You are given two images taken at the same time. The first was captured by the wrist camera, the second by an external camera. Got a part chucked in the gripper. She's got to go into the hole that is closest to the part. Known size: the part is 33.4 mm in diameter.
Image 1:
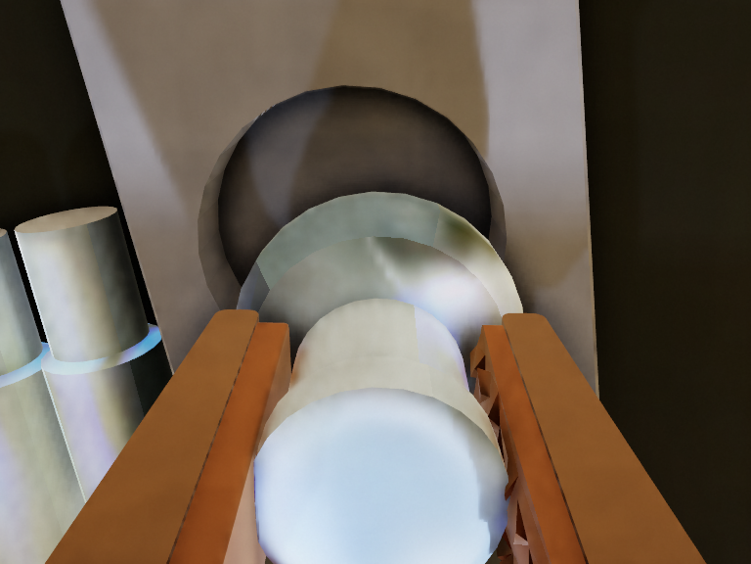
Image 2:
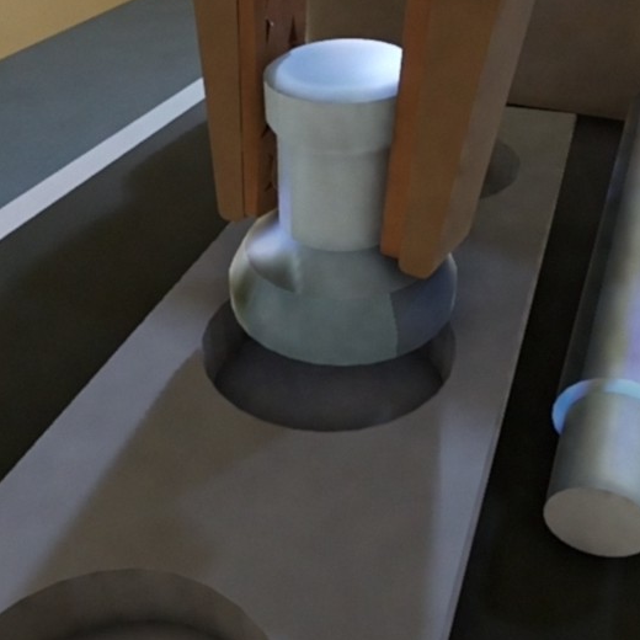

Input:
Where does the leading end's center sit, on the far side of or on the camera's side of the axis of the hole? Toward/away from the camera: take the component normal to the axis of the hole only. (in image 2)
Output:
far side
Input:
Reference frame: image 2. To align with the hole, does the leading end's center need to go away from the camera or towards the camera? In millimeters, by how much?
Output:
towards, 10.4 mm
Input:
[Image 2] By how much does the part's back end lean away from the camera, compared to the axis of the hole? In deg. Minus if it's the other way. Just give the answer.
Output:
-1.2
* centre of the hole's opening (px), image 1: (352, 246)
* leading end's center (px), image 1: (379, 329)
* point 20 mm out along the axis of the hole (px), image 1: (345, 312)
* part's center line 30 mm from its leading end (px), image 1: (378, 480)
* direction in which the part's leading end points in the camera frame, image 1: [0.01, -0.32, 0.95]
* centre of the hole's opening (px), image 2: (326, 338)
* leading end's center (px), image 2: (341, 290)
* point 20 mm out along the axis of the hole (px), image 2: (326, 214)
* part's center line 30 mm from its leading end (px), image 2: (343, 95)
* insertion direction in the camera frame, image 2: [0.05, 0.75, 0.66]
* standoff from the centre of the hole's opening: 0.9 mm
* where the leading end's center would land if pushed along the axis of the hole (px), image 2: (341, 295)
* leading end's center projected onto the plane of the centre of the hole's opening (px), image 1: (378, 326)
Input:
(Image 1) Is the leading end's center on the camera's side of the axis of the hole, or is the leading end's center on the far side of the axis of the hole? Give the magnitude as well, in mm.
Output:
far side, 10.1 mm
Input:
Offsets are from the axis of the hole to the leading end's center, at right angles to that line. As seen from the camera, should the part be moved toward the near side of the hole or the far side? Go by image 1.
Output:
near
